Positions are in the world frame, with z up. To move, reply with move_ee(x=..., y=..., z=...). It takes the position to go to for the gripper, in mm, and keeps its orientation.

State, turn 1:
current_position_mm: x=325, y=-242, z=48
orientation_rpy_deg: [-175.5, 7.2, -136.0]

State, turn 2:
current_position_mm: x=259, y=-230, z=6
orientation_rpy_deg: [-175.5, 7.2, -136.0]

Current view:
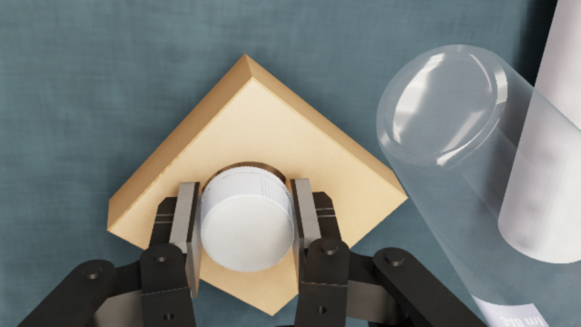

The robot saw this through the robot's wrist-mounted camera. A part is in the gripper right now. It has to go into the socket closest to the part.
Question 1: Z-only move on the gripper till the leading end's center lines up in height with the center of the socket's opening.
move_ee(x=259, y=-230, z=0)
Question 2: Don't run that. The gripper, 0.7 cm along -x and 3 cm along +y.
move_ee(x=252, y=-200, z=6)
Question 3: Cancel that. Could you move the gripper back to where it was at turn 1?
move_ee(x=325, y=-242, z=48)
